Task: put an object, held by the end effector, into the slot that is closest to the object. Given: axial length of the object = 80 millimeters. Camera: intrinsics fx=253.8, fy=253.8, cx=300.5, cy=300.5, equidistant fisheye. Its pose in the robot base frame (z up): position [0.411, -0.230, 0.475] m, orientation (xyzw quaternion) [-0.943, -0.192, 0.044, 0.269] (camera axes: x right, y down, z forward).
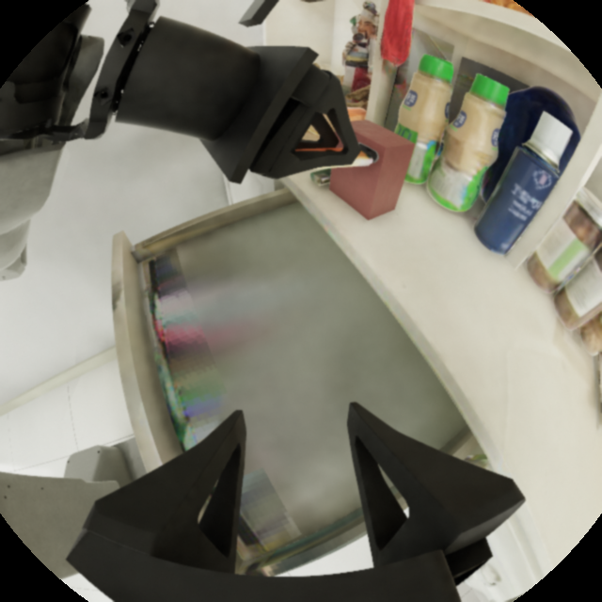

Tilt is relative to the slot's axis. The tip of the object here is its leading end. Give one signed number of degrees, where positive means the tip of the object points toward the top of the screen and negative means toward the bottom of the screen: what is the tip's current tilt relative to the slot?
-8

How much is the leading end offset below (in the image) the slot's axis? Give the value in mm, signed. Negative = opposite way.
3.3

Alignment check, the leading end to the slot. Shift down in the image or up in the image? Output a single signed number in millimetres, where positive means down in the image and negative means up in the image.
-3.3

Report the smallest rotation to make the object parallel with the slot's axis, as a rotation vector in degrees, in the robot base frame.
[8, -5, 1]

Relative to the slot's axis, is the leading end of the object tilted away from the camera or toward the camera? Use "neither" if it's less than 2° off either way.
Away

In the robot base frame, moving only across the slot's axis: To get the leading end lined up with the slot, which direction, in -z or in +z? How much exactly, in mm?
2.6 mm +z

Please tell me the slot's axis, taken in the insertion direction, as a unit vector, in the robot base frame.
[0.55, 0.83, 0.00]
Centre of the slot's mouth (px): (367, 152)
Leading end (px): (363, 156)
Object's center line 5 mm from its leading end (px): (359, 156)
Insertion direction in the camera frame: [0.83, -0.46, 0.30]
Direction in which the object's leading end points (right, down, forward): [0.83, -0.36, 0.43]
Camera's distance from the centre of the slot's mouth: 23.2 cm
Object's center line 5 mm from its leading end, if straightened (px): (359, 157)
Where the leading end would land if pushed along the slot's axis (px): (368, 156)
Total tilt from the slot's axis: 9°
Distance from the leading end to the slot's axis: 3.3 mm
